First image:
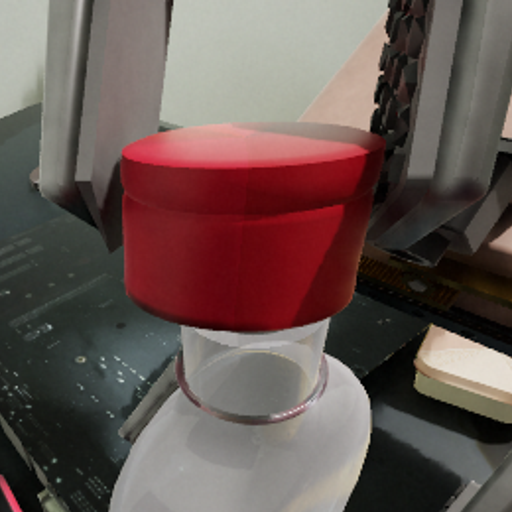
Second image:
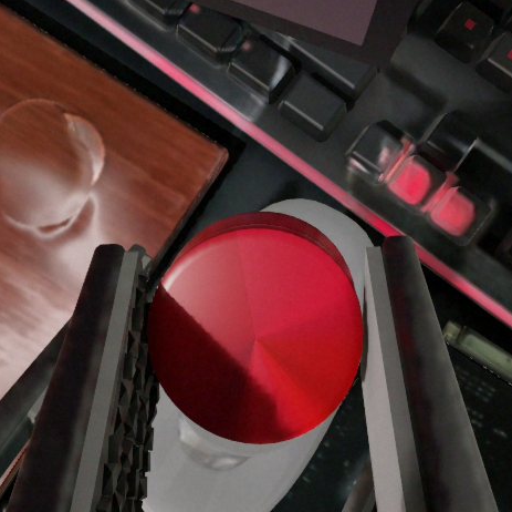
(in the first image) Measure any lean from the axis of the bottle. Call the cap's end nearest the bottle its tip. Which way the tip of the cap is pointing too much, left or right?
It points too much to the left.
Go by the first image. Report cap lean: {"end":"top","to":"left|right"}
{"end":"top","to":"right"}
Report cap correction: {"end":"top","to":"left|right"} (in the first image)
{"end":"top","to":"left"}
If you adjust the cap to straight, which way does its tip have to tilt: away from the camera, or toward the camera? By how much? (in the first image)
Away from the camera, 13 degrees
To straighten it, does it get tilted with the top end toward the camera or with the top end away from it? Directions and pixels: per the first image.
Top toward
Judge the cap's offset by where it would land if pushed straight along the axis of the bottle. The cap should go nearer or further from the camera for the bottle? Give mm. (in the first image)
Further, 10.8 mm.
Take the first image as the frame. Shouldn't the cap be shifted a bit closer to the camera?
No
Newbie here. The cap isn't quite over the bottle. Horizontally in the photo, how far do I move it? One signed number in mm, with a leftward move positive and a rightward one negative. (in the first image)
-3.2 mm
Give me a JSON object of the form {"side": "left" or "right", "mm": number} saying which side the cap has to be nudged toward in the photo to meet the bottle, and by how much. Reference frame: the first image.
{"side": "right", "mm": 3.2}
